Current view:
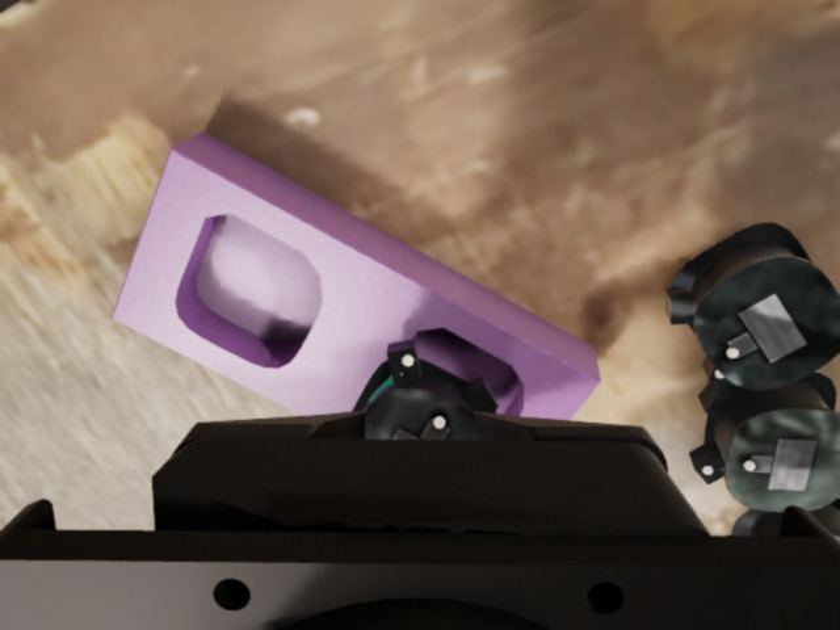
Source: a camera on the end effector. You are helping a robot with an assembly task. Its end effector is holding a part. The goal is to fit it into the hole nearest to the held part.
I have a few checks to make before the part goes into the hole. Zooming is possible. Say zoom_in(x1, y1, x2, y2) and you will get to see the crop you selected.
zoom_in(230, 260, 590, 620)
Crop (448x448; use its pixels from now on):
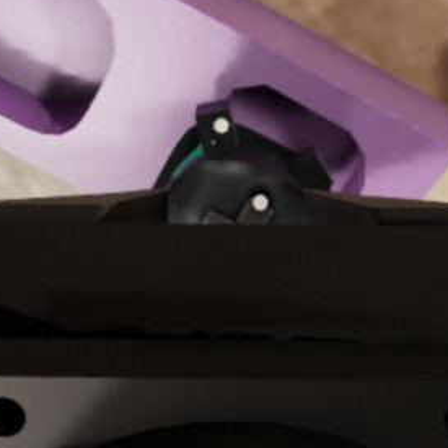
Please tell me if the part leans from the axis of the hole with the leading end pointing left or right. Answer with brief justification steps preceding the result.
Leading end at (239, 199)
10 mm back along its center line: (239, 217)
If it were straight, that would be at (233, 226)
The difference has a component of 4.4 px right
At about 4.85 px/mm, that's 4.4 / 4.85 = 0.9 mm
Its back end leans asin(0.9 / 10) = 5° that way, so its leading end points left
Answer: Left
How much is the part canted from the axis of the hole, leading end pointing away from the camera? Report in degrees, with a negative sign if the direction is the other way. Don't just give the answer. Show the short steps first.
If it were straight, the part would be seen about 35° from end-on
It's seen about 22° from end-on
Its back end leans 35 - 22 = 13° toward the camera, so its leading end points away from the camera
Answer: +13
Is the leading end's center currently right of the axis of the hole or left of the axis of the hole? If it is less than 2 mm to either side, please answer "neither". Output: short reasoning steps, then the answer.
Leading end at (239, 199), hole at (274, 177)
Gap along the axis ≈ 8.7 mm
Pushed straight in, it lands at (244, 177)
Its miss has a component of 29.8 px left
Scale that way ≈ 4.44 px/mm
Offset = 29.8 / 4.44 = 6.7 mm
Answer: Left
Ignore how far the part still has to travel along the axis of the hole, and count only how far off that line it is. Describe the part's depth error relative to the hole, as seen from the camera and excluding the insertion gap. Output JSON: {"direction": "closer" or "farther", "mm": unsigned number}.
{"direction": "farther", "mm": 1.4}
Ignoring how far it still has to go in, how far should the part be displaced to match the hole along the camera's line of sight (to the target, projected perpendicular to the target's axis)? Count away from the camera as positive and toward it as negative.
-1.4 mm
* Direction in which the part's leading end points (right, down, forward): [0.00, -0.24, 0.97]
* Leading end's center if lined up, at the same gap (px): (271, 199)
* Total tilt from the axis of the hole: 14°
